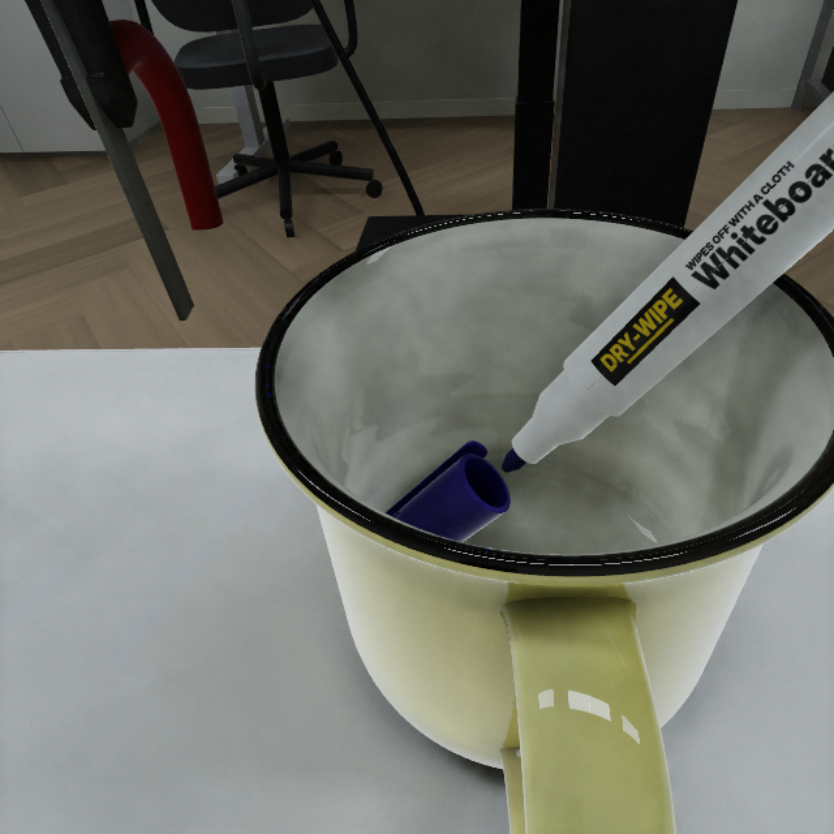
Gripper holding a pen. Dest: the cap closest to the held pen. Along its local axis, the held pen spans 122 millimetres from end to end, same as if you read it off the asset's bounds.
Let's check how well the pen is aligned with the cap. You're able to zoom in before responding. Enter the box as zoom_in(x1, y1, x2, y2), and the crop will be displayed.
zoom_in(420, 380, 590, 550)
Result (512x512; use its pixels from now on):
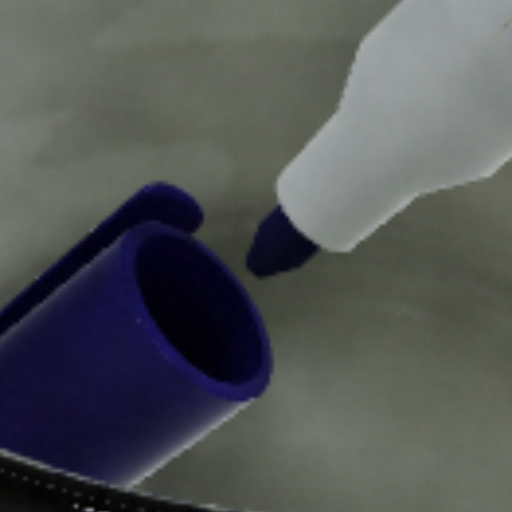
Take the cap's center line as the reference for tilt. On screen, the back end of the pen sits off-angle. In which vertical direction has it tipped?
Up
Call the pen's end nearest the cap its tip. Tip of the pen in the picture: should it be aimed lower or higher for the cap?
higher
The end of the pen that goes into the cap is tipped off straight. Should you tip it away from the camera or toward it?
toward
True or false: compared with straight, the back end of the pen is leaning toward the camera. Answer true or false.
true
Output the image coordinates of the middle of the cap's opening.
(199, 307)
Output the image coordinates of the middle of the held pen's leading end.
(252, 271)
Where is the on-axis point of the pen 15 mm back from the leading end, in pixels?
(385, 146)
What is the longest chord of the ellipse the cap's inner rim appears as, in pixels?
177
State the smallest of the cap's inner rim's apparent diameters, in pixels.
88
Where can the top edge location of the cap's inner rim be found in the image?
(145, 237)
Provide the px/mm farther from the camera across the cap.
6.7
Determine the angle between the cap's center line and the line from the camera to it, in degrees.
60
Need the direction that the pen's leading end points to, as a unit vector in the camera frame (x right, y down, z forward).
[-0.53, 0.63, 0.57]
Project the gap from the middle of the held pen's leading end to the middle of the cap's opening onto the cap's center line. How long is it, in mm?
5.4 mm
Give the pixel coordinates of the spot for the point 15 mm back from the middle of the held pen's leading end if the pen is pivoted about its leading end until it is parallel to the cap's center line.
(402, 155)
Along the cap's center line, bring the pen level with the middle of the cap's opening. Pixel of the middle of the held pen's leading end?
(201, 309)
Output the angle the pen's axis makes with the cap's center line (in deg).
7
